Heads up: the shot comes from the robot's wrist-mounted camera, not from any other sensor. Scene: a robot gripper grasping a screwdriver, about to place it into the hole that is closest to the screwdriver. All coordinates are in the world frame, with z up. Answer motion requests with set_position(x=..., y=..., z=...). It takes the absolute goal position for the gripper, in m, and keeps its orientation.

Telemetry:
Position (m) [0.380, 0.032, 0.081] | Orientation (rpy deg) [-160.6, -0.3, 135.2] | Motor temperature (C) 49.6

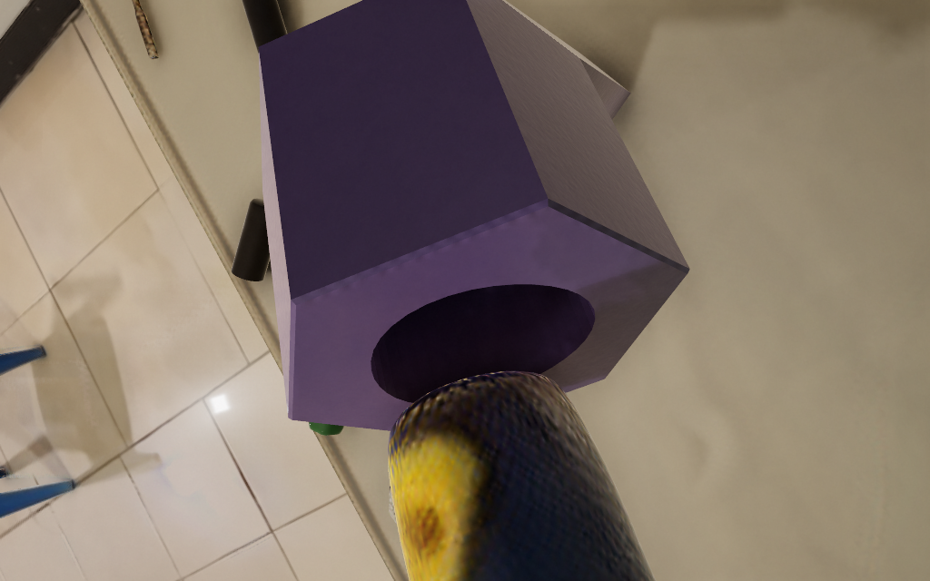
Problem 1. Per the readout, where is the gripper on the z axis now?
0.081
